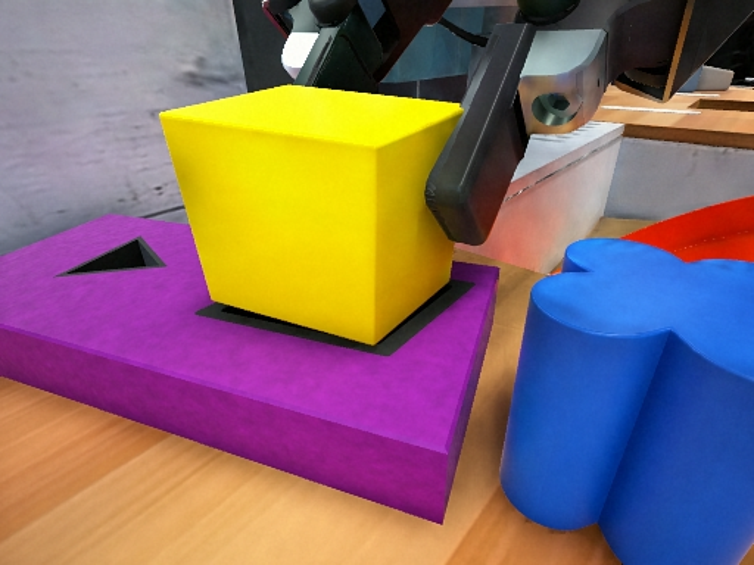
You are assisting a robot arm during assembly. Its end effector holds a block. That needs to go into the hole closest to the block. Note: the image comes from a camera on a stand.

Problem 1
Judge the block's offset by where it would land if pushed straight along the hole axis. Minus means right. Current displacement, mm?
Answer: 1.3 mm

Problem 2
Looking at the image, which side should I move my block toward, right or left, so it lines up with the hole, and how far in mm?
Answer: Right, 1.3 mm

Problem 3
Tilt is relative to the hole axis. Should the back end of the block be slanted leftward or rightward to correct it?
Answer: It should be slanted leftward.

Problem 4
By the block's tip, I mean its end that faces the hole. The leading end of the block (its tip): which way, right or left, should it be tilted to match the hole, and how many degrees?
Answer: Right, 2°

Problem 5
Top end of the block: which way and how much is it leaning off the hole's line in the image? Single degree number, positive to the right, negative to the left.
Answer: 2°

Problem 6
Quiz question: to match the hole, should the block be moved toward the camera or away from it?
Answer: Away from it

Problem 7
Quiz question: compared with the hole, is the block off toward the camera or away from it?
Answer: Toward it

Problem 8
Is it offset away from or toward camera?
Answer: Toward

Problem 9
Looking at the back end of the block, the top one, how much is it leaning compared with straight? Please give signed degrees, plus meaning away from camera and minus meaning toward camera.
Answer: -7°
